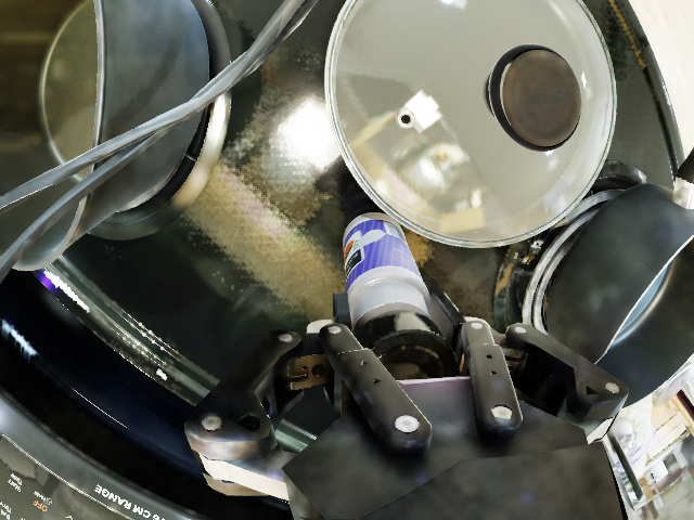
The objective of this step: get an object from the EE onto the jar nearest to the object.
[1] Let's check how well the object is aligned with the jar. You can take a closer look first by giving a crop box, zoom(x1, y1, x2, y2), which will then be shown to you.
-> zoom(340, 270, 480, 410)
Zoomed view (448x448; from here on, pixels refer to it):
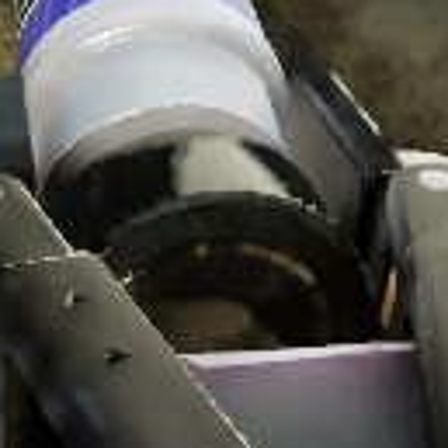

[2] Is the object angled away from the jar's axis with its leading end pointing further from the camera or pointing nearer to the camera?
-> further

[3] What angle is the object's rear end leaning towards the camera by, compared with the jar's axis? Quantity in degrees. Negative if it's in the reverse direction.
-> 14.6

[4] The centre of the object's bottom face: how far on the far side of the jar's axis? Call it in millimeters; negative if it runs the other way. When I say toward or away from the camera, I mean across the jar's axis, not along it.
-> 5

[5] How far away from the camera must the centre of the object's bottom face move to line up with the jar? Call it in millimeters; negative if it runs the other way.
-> -5

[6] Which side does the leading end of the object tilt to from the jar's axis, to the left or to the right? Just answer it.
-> left

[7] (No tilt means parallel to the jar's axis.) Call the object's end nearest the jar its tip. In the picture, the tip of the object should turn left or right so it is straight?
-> right
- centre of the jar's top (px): (168, 210)
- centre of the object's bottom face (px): (182, 269)
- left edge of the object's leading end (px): (30, 303)
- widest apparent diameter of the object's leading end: 306 px
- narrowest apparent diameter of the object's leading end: 257 px
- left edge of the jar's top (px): (39, 234)
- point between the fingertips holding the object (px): (151, 125)
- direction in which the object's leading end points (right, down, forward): [-0.04, -0.23, 0.97]
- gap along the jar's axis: 8 mm
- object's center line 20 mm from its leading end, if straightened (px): (202, 377)
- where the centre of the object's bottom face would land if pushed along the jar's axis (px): (175, 232)
